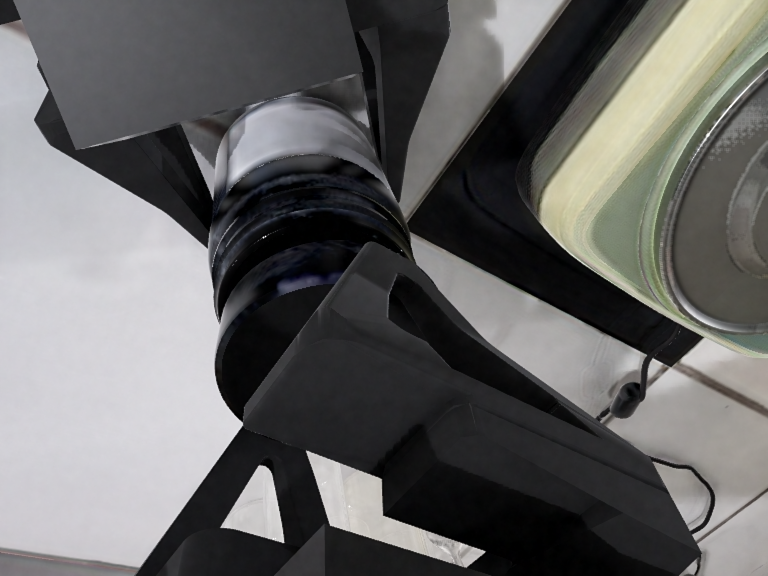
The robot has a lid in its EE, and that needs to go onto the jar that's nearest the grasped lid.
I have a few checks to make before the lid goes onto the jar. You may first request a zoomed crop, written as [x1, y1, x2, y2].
[140, 80, 510, 450]
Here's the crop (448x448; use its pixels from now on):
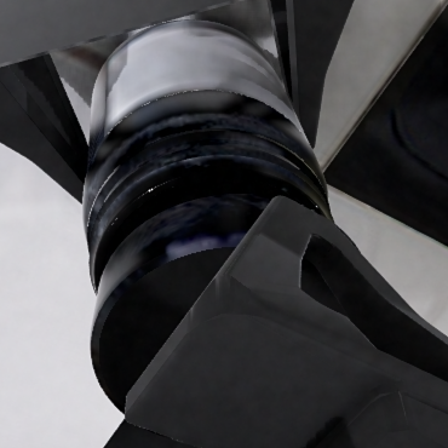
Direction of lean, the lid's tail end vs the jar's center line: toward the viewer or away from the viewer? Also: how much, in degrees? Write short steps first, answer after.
If it were straight, the lid would be seen about 41° from end-on
It's seen about 40° from end-on
Its tail end leans 41 - 40 = 1° toward the viewer, so its leading end points away from the viewer
Final answer: 1° toward
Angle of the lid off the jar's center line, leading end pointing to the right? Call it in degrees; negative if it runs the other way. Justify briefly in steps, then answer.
Leading end at (237, 308)
10 mm back along its center line: (238, 336)
If it were straight, that would be at (243, 336)
The difference has a component of 4.3 px to the left
At about 4.4 px/mm, that's 4.3 / 4.4 = 1.0 mm
Its tail end leans asin(1.0 / 10) = 6° that way, so its leading end points to the right
Final answer: 6
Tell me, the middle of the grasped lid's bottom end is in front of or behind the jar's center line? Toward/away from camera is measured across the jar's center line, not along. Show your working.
Leading end at (237, 308), jar at (220, 275)
Gap along the axis ≈ 3.5 mm
Pushed straight on, it lands at (235, 299)
Its miss has a component of 26.5 px away from the viewer
Scale that way ≈ 3.26 px/mm
Offset = 26.5 / 3.26 = 8.1 mm
Final answer: behind
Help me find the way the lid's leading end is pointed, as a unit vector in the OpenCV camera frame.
[-0.09, -0.58, 0.81]
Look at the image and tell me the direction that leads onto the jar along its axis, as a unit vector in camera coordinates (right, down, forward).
[-0.19, -0.58, 0.79]
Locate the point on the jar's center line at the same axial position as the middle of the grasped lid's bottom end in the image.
(221, 284)
